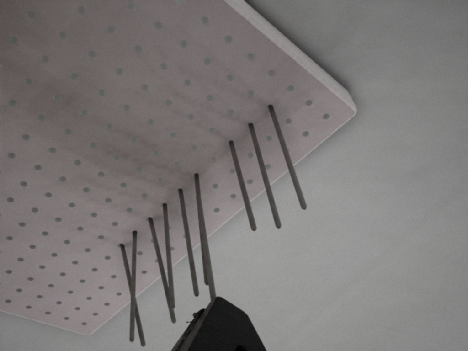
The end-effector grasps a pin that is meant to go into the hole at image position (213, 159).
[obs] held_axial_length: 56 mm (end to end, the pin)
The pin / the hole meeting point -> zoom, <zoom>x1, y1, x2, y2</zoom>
<zoom>140, 130, 270, 260</zoom>
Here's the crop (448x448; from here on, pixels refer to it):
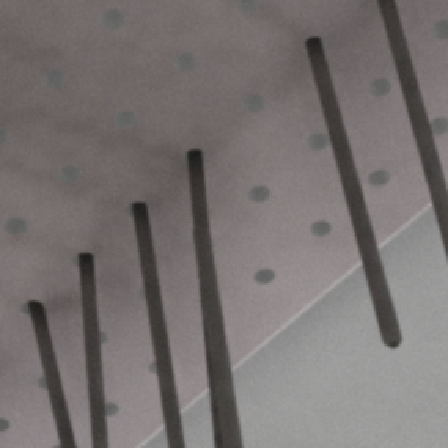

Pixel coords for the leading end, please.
(200, 227)

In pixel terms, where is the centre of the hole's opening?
(253, 103)

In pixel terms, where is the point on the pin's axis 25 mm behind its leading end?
(228, 416)

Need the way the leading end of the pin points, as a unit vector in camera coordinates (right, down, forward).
[-0.15, -0.65, 0.75]

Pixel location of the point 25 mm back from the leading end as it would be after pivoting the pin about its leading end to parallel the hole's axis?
(229, 427)

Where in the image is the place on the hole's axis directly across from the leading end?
(276, 227)

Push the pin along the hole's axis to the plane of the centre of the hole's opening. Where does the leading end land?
(182, 102)

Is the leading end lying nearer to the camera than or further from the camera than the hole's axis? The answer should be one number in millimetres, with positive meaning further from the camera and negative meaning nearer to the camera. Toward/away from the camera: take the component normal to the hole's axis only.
-1.8

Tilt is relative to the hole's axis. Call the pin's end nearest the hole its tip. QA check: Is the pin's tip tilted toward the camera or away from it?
The tip is tilted 3° away from the camera.

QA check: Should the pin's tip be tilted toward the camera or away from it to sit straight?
The tip should be tilted 3° toward the camera.
